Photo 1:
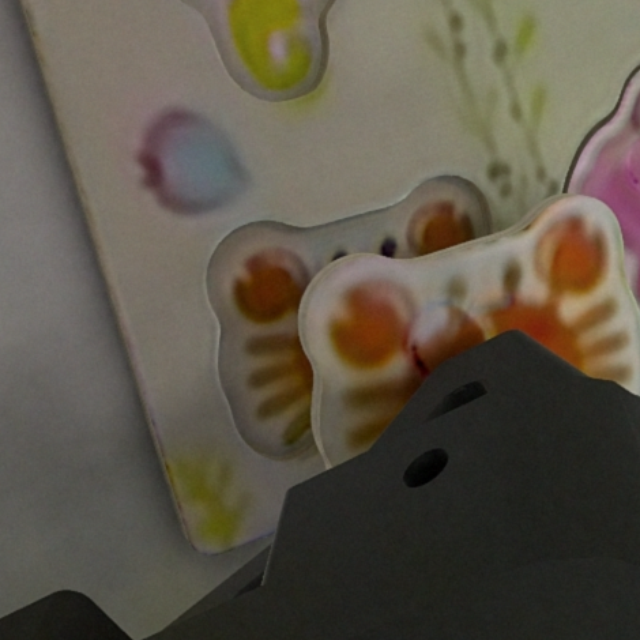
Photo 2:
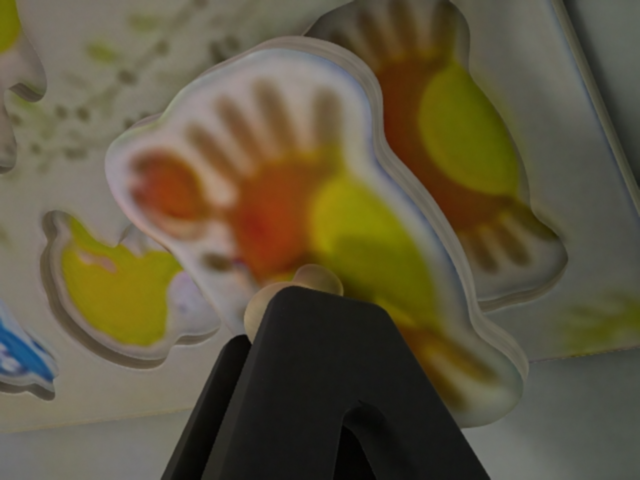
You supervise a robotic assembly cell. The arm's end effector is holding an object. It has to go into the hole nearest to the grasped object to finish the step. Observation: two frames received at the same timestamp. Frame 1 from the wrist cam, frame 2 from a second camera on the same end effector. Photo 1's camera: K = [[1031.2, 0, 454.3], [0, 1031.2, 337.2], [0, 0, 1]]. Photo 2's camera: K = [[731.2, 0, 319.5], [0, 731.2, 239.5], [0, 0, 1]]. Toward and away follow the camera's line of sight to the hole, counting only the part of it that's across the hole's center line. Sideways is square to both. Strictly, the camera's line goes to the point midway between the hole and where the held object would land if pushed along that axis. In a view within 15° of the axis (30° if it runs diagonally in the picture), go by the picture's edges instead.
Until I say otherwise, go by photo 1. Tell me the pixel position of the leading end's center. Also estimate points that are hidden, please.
[478, 354]
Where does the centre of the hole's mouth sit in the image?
[370, 315]
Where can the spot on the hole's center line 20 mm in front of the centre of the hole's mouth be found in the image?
[419, 335]
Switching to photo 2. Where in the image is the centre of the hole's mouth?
[396, 179]
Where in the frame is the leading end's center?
[315, 264]
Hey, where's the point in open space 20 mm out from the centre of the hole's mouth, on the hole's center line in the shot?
[352, 243]
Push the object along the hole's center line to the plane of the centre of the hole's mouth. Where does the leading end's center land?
[395, 155]
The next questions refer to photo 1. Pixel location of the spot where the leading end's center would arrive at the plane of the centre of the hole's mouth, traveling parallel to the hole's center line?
[392, 318]
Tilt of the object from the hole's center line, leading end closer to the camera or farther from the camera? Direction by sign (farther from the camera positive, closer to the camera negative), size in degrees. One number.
+1
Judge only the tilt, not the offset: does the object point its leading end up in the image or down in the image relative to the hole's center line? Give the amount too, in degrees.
up, 1°
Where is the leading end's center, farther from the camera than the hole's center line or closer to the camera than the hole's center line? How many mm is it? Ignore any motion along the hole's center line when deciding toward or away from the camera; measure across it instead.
farther, 4 mm
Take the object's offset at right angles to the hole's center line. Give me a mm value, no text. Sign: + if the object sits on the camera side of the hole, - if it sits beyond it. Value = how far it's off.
-4
